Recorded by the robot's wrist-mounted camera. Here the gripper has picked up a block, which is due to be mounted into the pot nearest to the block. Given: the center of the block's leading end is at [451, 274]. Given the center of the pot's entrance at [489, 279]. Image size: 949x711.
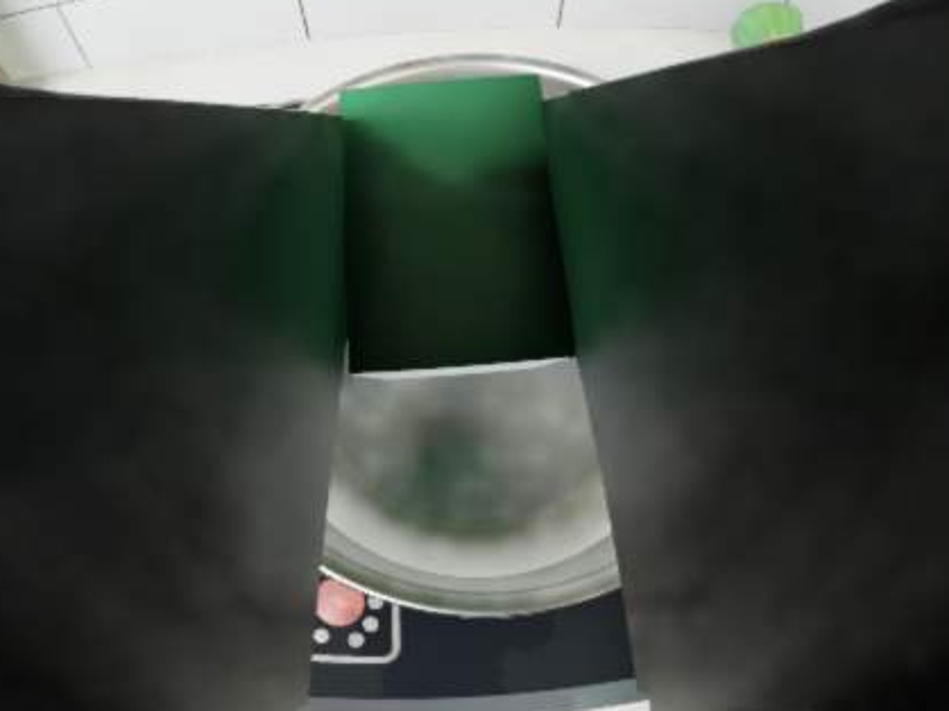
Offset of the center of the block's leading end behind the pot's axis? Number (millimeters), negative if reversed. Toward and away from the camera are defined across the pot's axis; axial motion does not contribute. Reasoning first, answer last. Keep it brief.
Bottom at [451, 274], pot at [489, 279]
Gap along the axis ≈ 5.3 mm
Pushed straight in, it lands at [451, 286]
Its miss has a component of 9.8 px toward the viewer
Scale that way ≈ 4.83 px/mm
Offset = 9.8 / 4.83 = 2.0 mm
=> -2.0

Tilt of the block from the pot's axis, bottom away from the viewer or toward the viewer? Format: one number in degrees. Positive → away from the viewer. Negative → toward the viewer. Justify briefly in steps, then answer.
Bottom at [451, 274]
30 mm back along its center line: [451, 232]
If it were straight, that would be at [453, 177]
The difference has a component of 50.4 px toward the viewer
At about 6.28 px/mm, that's 50.4 / 6.28 = 8.0 mm
Its top leans asin(8.0 / 30) = 15° that way, so its bottom points away from the viewer
=> 15

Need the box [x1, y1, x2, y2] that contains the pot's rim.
[193, 60, 772, 598]

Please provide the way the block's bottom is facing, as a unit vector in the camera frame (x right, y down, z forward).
[0.08, 0.26, 0.96]

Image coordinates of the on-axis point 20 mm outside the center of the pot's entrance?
[497, 225]

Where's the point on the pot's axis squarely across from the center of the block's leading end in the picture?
[491, 266]
